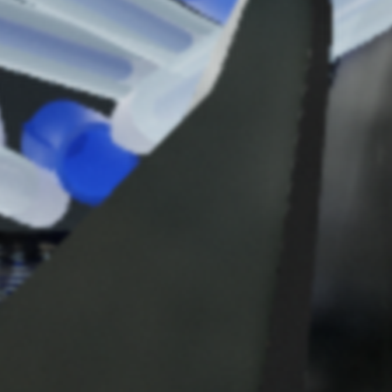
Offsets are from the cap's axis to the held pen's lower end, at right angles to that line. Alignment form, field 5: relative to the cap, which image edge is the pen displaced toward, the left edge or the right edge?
Right edge
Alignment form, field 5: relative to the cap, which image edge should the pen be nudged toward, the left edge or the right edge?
Left edge
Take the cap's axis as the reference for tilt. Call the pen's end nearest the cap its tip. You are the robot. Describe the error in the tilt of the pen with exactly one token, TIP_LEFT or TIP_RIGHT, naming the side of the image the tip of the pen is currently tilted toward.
TIP_LEFT
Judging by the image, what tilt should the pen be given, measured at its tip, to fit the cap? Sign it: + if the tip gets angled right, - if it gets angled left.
6°
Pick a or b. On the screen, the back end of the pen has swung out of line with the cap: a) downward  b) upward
b
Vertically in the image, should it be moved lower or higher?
Lower
